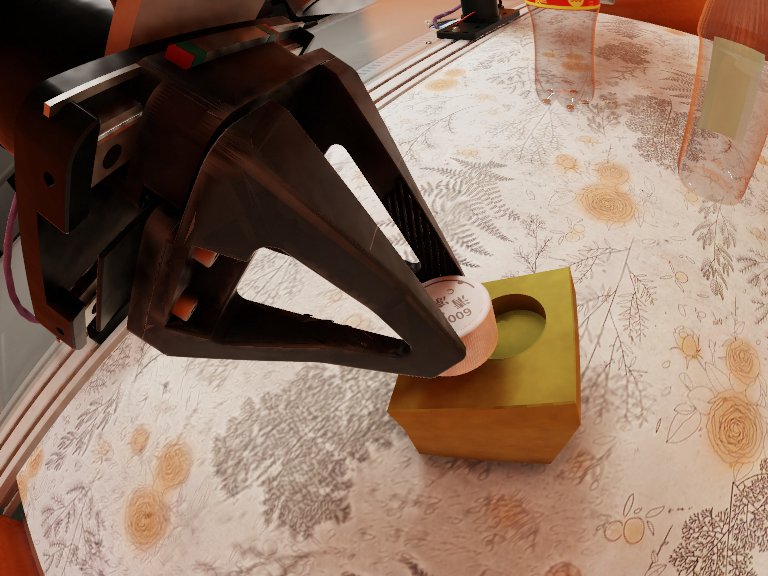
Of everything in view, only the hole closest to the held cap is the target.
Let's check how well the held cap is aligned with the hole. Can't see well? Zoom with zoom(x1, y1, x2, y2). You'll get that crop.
zoom(310, 260, 580, 530)
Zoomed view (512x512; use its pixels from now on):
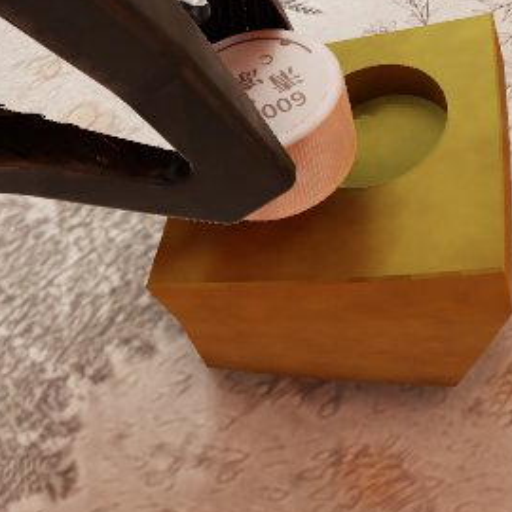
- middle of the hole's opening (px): [370, 122]
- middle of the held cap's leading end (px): [270, 150]
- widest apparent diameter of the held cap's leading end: 173 px
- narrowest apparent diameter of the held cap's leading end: 126 px
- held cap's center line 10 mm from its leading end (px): [258, 109]
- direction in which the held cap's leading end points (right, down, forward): [0.30, 0.75, 0.59]
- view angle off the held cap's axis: 43.0 degrees

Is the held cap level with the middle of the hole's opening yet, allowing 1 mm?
no
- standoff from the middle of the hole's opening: 0.0139 m
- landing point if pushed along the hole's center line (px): [298, 198]
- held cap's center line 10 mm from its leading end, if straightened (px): [247, 111]

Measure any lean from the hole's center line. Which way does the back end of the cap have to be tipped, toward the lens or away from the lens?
Away from the lens

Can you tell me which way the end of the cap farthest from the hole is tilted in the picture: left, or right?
Right

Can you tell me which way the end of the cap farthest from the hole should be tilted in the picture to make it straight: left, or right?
Left

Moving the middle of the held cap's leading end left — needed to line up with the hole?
no

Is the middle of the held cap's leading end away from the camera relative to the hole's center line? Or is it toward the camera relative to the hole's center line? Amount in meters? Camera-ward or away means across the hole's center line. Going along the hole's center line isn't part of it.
toward, 0.0087 m

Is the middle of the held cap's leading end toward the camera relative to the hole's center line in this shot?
yes
